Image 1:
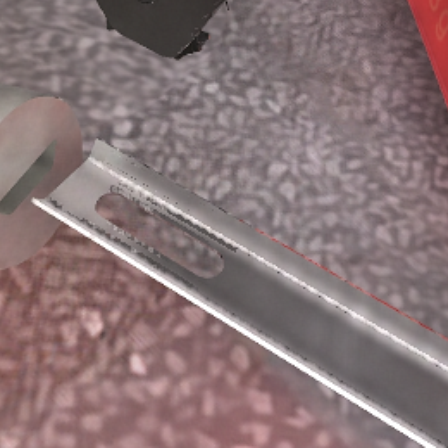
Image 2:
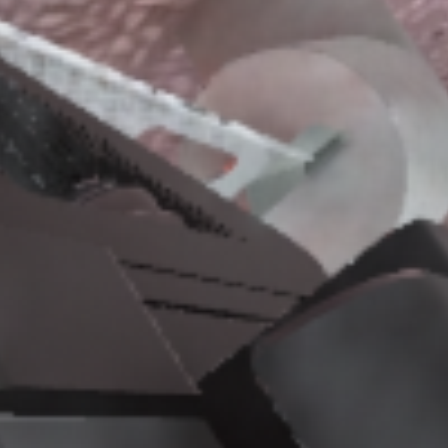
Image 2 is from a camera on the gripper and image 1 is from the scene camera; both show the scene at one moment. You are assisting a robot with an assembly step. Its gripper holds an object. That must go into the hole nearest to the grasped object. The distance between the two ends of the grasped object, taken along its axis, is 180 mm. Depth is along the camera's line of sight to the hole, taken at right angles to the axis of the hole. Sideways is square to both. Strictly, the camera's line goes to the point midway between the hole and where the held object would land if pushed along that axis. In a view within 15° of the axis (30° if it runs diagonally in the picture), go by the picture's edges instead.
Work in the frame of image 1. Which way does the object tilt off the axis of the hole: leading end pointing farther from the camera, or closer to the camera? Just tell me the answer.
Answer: closer
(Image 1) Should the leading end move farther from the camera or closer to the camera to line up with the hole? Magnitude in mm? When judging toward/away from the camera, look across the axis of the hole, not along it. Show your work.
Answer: Image 1: leading end at [66, 173], hole at [29, 181]
Image 2: leading end at [255, 189], hole at [289, 167]
Let g be the gap along the axis, d the offset away from image 1's camera, and s the offset downward in image 1
s ≈ -3.7 mm
In image 1 it looks 7.1 mm out along the axis: 0.82 g + 0.57 d + 0.01 s = 7.1
In image 2 it looks 6.3 mm out along the axis: 0.36 g + 0.79 d - 0.5 s = 6.3
Solving: g = 7.0 mm, d = 2.4 mm
Answer: 2.4 mm closer
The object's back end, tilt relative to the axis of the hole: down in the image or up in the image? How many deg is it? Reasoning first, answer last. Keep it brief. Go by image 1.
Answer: Leading end at [66, 173]
50 mm back along its center line: [251, 284]
If it were straight, that would be at [268, 227]
The difference has a component of 59.9 px down in the image
At about 4.99 px/mm, that's 59.9 / 4.99 = 12.0 mm
Its back end leans asin(12.0 / 50) = 14° that way, so its leading end points up in the image
Answer: 14° down
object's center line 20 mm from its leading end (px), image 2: [204, 171]
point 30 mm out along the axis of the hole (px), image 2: [219, 189]
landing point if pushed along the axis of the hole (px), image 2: [270, 184]
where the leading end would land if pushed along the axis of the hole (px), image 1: [41, 167]
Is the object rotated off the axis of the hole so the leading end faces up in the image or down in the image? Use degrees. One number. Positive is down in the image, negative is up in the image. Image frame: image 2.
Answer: +14
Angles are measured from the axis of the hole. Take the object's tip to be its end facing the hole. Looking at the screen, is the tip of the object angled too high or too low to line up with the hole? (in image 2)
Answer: Too low
